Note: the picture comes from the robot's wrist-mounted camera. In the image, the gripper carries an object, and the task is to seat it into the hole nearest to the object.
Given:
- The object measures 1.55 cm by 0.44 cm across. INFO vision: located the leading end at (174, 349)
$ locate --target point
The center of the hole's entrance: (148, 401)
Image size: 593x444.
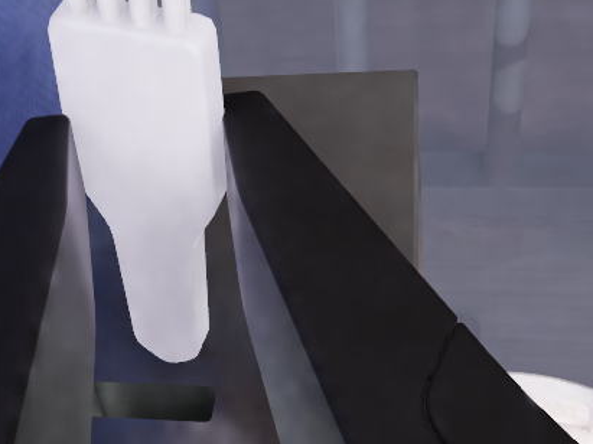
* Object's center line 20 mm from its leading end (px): (159, 240)
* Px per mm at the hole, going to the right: 8.0
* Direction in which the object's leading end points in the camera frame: [0.11, 0.70, 0.71]
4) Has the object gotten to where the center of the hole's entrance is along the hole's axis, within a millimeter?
No
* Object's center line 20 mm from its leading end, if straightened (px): (143, 226)
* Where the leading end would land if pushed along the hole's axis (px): (186, 396)
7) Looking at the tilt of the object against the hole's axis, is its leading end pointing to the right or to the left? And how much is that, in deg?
4° left
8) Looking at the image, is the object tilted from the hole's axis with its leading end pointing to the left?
Yes
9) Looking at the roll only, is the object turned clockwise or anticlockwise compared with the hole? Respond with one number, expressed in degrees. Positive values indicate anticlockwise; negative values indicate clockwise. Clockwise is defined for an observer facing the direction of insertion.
-12
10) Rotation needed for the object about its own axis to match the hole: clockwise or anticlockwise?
Anticlockwise
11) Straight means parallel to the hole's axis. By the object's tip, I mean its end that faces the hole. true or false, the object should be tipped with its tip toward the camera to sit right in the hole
true
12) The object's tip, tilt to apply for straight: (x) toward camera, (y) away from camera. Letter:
x
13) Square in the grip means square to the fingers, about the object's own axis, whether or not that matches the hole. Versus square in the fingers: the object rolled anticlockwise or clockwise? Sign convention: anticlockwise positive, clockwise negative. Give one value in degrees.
-26
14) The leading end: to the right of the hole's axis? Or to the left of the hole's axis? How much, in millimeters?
5 mm right
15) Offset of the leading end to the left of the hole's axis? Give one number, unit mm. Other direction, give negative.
-5
